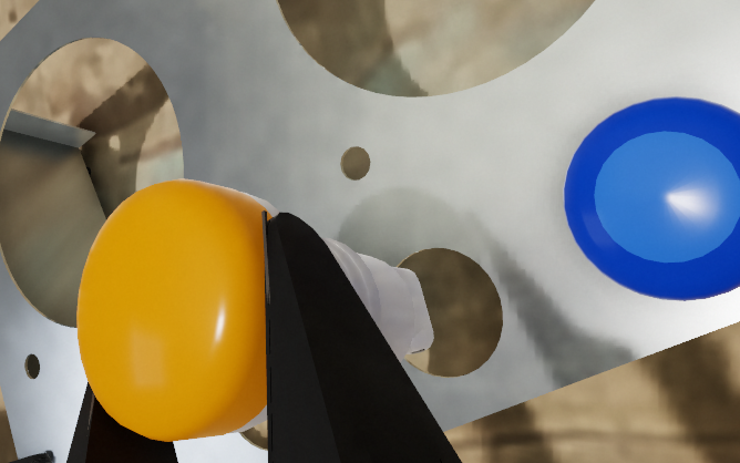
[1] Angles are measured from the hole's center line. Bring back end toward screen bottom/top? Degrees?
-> Toward screen bottom, 8°
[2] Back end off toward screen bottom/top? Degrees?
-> Toward screen top, 8°
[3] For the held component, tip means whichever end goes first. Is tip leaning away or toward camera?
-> toward
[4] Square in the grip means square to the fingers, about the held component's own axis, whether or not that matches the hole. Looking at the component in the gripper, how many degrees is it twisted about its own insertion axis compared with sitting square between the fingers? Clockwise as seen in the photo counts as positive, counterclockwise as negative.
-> 11°
